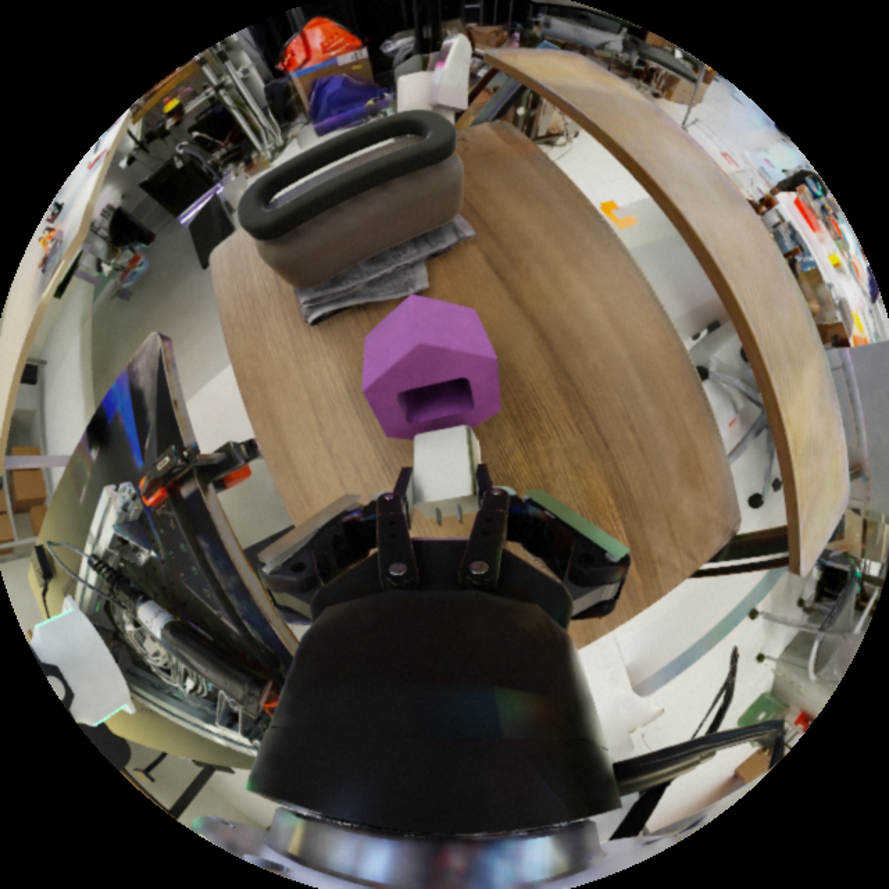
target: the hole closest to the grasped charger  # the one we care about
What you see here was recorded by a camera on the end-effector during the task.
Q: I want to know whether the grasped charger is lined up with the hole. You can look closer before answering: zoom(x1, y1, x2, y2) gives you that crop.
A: zoom(350, 360, 560, 570)
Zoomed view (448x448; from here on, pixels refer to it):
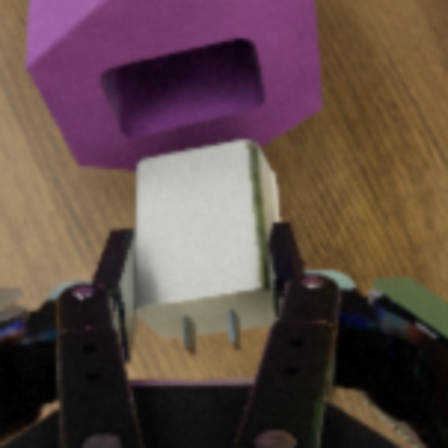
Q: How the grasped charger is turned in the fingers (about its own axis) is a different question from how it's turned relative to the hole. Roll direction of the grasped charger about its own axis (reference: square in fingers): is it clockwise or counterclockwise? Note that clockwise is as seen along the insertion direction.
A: counterclockwise
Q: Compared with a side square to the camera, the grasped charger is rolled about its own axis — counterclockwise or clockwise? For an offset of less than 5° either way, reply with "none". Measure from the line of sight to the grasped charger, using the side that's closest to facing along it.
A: counterclockwise
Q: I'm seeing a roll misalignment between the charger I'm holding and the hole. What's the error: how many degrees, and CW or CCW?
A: 9° CCW
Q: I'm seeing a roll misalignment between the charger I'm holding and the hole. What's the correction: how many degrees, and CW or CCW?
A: 9° CW
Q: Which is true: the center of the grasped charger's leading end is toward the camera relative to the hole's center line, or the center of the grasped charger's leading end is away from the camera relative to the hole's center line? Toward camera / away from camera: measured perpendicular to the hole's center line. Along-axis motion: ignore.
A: away
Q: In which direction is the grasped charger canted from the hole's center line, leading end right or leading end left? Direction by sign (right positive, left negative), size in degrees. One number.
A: 8
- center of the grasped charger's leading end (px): (206, 170)
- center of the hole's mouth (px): (185, 89)
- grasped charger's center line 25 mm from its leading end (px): (208, 241)
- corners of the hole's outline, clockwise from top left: (94, 72), (255, 33), (267, 106), (124, 140)
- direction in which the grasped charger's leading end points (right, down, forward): [-0.01, -0.80, 0.59]
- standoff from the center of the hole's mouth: 7 mm
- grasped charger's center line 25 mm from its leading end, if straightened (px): (220, 240)
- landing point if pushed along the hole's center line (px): (203, 152)
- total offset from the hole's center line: 29 mm
